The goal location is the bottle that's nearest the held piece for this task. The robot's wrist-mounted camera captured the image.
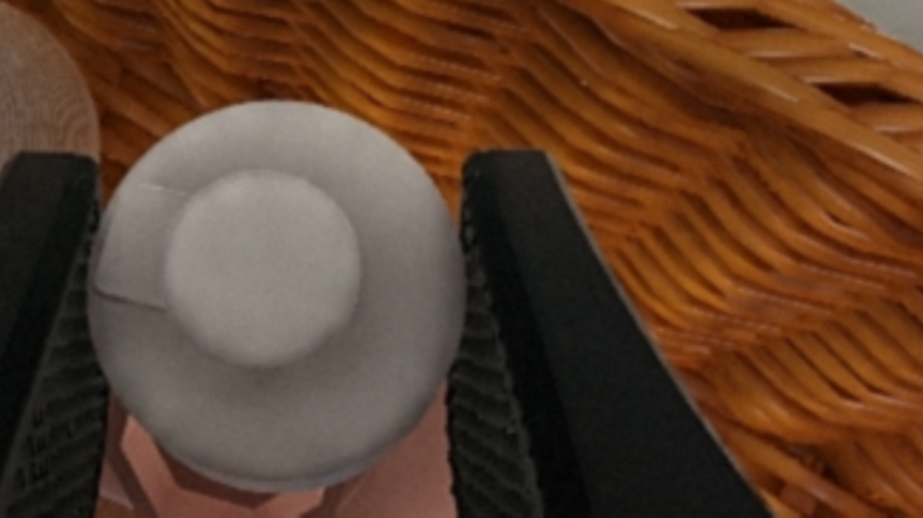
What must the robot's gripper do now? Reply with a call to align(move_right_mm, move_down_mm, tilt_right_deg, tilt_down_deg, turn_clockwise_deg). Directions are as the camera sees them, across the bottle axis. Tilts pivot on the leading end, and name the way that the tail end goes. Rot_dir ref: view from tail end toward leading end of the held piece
align(-3.9, 9.5, 0, 15, 0)
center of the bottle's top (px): x=232, y=433
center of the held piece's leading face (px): x=280, y=316
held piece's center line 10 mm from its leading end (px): x=277, y=292
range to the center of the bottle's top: 13.1 cm
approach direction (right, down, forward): [0.02, 0.09, 1.00]
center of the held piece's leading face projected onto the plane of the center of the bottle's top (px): x=283, y=309
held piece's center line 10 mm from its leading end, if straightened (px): x=276, y=330
